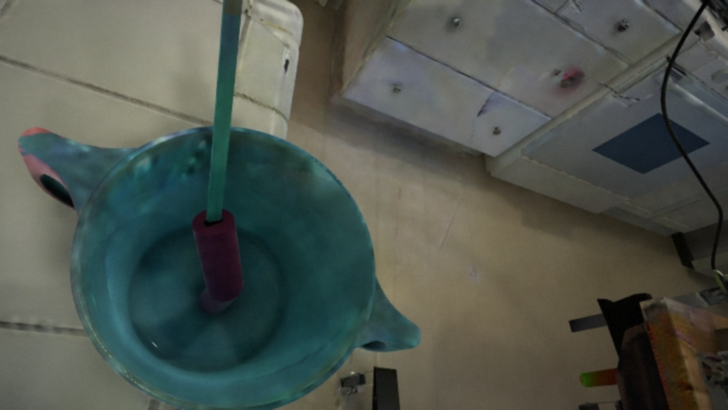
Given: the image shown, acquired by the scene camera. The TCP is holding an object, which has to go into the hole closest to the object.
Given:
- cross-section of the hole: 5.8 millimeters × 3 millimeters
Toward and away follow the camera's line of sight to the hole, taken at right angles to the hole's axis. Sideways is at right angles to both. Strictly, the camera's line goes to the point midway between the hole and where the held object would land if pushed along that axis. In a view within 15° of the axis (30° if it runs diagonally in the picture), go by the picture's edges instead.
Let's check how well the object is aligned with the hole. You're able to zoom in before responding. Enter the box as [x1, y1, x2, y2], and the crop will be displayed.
[160, 150, 260, 250]
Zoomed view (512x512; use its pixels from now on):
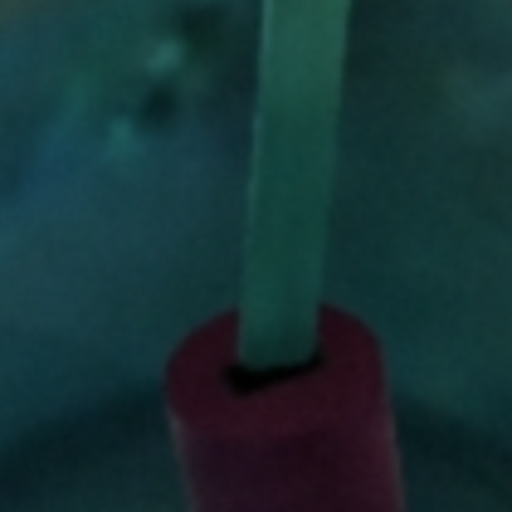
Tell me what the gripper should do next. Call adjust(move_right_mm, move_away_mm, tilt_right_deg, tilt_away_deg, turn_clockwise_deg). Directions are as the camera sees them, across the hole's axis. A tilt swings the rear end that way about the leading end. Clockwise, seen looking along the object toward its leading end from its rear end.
adjust(-0.1, 0.1, -12, -7, -4)
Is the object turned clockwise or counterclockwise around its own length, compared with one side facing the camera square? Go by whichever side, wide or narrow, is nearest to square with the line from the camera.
counterclockwise
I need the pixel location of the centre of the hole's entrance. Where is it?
(274, 367)
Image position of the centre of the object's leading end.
(275, 361)
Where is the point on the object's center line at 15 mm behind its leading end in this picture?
(291, 162)
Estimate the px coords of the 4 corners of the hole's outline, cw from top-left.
(222, 369), (307, 339), (325, 365), (239, 396)
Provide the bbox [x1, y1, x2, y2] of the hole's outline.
[222, 339, 325, 396]
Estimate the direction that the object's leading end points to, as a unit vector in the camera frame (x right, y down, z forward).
[-0.24, 0.85, 0.47]
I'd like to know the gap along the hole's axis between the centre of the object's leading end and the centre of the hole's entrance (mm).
0.6 mm
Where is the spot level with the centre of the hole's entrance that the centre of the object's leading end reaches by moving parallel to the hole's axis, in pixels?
(276, 368)
